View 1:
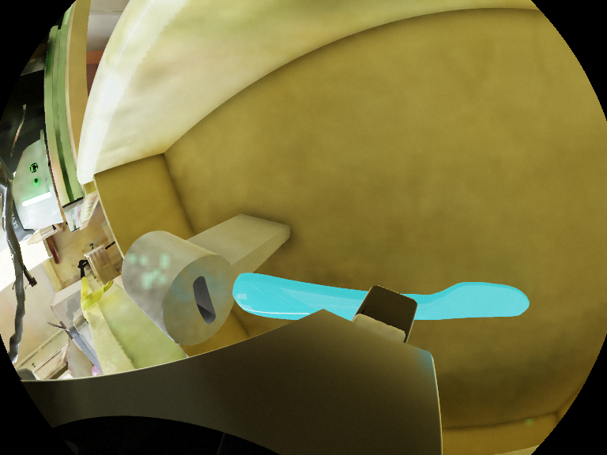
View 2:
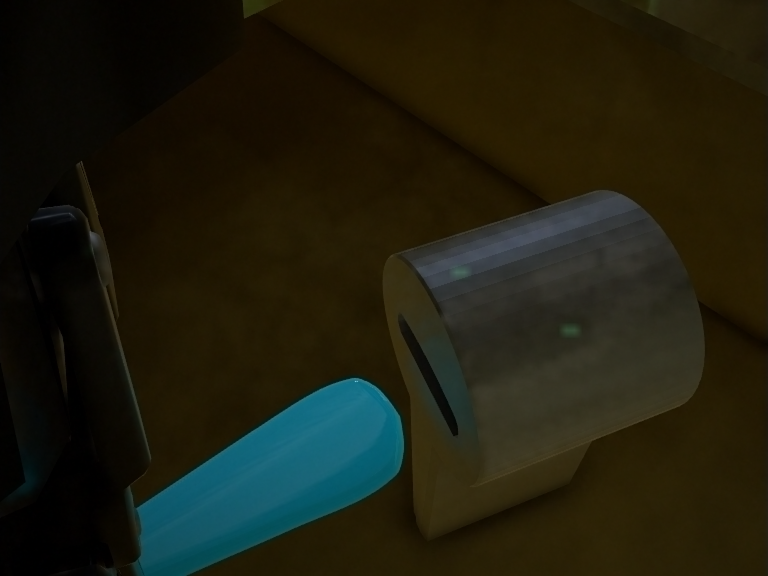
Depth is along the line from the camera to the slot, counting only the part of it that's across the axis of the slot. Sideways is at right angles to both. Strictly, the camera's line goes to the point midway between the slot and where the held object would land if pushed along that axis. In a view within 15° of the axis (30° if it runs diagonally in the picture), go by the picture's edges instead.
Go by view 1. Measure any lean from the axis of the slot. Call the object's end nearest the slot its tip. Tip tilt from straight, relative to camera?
10° toward the camera.
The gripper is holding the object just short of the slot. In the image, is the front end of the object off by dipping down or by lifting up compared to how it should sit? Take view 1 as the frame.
down
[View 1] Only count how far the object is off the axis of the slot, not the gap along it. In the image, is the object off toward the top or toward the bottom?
Top
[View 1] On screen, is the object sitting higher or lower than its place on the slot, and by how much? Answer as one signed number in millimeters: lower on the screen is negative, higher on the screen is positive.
+11.5 mm
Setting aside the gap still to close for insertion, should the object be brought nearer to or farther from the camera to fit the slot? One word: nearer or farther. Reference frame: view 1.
nearer
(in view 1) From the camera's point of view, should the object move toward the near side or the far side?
Toward the near side.
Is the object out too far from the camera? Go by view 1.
Yes
